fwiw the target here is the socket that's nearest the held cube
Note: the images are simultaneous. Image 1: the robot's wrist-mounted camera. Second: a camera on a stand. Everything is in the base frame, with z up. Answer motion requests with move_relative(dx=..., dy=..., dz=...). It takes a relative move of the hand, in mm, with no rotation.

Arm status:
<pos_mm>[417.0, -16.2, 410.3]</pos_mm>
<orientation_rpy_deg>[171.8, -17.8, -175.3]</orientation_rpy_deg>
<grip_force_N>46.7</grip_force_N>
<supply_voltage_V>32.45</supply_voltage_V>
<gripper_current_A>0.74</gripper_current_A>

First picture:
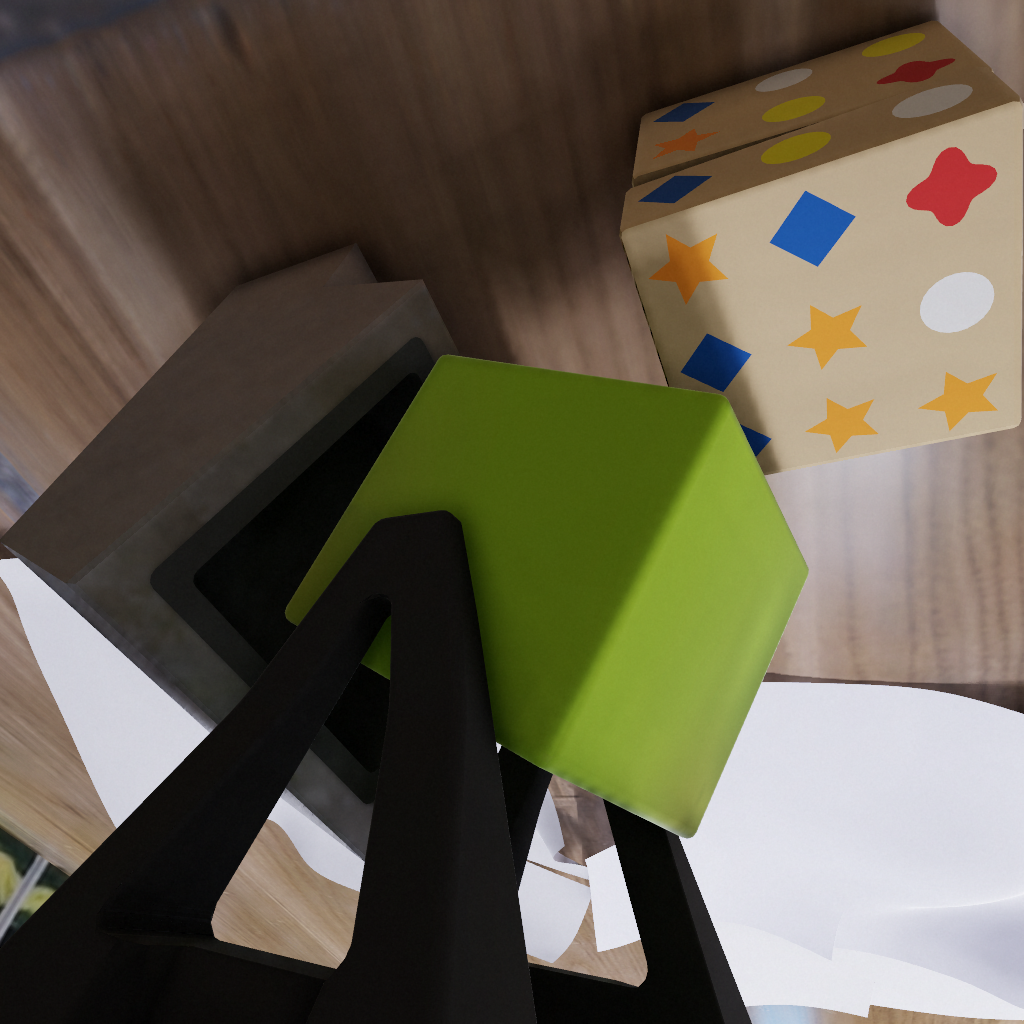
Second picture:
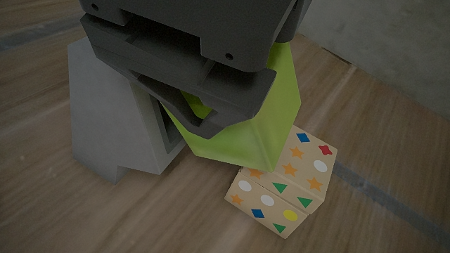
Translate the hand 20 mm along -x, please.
move_relative(dx=-20.0, dy=0.0, dz=0.0)
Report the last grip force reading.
46.7 N
